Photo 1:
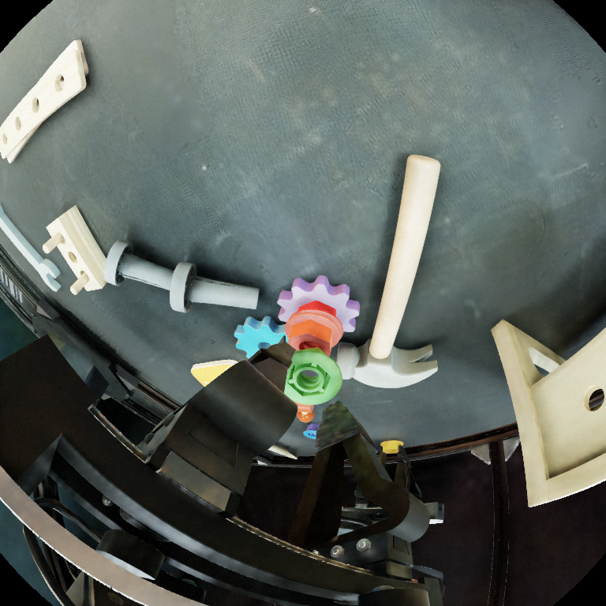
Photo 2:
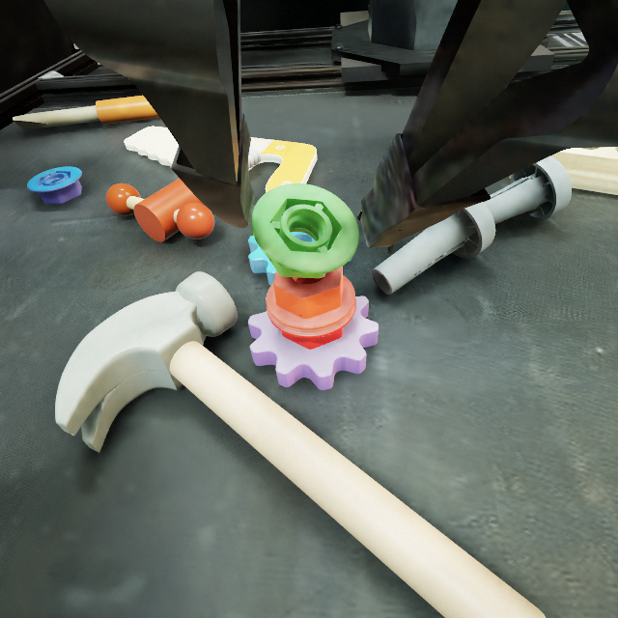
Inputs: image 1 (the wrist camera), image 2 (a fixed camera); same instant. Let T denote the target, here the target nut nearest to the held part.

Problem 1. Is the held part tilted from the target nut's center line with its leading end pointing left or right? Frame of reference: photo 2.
Left
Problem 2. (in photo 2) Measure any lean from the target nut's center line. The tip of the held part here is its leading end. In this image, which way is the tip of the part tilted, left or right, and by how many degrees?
Left, 15 degrees
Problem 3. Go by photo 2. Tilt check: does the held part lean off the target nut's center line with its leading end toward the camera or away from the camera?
Away
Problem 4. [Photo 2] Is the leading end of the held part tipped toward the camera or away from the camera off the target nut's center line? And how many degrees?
20 degrees away
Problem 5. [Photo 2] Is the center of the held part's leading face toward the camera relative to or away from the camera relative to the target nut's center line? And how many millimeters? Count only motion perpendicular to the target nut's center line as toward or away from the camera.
1.9 mm toward
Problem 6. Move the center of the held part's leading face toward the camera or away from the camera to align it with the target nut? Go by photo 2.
Away
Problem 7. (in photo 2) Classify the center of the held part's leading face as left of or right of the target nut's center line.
Left
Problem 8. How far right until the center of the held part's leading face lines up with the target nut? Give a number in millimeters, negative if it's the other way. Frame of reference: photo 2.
+2.4
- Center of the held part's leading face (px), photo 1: x=310, y=367
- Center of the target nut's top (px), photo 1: x=309, y=348
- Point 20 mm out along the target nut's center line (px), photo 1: x=303, y=377
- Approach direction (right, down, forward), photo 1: [0.17, -0.68, 0.71]
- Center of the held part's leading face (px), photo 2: x=299, y=247
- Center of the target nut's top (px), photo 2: x=308, y=271
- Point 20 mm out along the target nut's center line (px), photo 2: x=304, y=225
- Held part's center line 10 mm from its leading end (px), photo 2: x=305, y=229
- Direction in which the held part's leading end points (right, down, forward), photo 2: [-0.21, 0.44, 0.87]
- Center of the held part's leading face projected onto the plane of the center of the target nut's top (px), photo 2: x=302, y=275
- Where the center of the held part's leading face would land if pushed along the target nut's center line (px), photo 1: x=314, y=349
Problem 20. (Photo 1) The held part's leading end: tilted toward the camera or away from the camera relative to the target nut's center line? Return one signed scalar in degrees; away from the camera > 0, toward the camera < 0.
+25
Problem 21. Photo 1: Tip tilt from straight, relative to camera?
25° away from the camera.
